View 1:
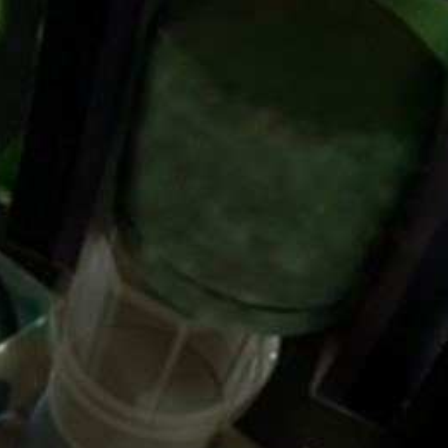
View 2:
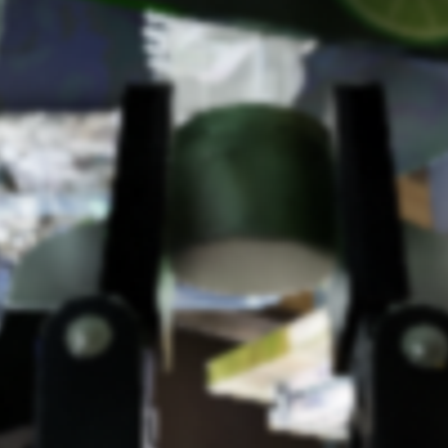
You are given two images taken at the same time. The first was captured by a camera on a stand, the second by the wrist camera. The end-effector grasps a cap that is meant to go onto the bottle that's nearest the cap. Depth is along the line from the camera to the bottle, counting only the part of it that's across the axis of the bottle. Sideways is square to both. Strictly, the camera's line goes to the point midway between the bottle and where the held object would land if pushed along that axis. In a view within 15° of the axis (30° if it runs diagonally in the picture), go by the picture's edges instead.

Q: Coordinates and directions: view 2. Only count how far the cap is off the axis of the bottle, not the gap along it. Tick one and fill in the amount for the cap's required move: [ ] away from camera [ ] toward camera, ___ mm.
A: Away from camera, 1.7 mm
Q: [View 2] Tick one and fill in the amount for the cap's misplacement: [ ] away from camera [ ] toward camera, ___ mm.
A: Toward camera, 1.7 mm
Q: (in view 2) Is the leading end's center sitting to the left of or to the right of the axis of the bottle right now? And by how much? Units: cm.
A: right, 0.38 cm
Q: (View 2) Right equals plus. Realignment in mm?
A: -3.8 mm
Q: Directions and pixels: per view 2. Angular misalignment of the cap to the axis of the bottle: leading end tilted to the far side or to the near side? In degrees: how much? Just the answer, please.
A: 0°
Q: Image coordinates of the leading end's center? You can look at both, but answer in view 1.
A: (245,224)
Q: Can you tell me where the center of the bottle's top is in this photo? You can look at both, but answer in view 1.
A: (193,243)
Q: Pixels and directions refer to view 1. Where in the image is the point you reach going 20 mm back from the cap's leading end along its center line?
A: (308,37)
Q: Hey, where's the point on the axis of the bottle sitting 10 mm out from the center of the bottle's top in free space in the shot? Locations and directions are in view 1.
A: (220,160)
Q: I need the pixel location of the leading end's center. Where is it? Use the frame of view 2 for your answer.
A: (251,146)
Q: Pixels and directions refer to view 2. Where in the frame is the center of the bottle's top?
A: (227,135)
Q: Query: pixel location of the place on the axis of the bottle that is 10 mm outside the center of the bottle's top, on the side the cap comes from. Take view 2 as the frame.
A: (225,192)
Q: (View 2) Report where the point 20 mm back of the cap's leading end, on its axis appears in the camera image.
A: (251,269)
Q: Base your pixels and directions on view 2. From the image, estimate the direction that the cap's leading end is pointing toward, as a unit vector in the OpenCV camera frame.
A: [0.05, -0.89, 0.46]
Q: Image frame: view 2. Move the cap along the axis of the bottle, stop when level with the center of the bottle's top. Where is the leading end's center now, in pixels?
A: (252,129)
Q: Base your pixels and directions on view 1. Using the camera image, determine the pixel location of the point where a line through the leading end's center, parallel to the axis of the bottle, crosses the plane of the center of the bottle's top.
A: (236,247)
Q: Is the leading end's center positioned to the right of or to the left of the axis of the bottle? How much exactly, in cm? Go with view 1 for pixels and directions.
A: right, 0.39 cm
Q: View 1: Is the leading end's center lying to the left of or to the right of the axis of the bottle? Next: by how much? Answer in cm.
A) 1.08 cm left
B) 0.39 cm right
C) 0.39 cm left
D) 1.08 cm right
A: B
